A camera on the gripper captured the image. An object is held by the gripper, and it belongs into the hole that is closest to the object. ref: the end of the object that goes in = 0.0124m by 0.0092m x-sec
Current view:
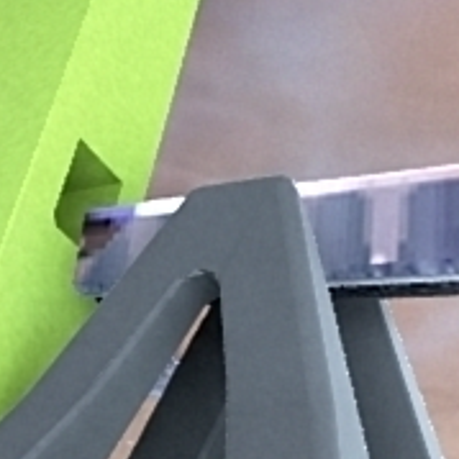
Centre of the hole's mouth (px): x=88, y=200
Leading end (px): x=99, y=261
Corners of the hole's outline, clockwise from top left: x=79, y=136, x=123, y=182, x=98, y=266, x=50, y=221
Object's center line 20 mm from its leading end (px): x=221, y=248
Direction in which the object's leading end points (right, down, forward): [-0.78, 0.17, 0.60]
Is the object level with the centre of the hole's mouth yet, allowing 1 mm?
Yes
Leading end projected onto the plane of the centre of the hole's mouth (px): x=94, y=261
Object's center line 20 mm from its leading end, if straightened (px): x=222, y=245
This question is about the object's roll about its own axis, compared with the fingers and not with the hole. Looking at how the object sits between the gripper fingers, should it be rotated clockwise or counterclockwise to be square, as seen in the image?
Clockwise
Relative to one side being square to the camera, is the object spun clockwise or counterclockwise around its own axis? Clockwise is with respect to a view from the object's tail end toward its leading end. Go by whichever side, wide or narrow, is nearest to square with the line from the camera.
Clockwise
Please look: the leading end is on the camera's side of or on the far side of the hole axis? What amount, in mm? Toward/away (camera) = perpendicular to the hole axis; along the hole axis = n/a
0.7 mm to the camera's side
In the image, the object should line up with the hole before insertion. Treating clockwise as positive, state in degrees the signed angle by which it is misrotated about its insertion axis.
-12°
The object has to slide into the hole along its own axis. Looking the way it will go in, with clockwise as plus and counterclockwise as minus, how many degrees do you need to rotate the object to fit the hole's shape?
+12°
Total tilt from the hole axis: 2°
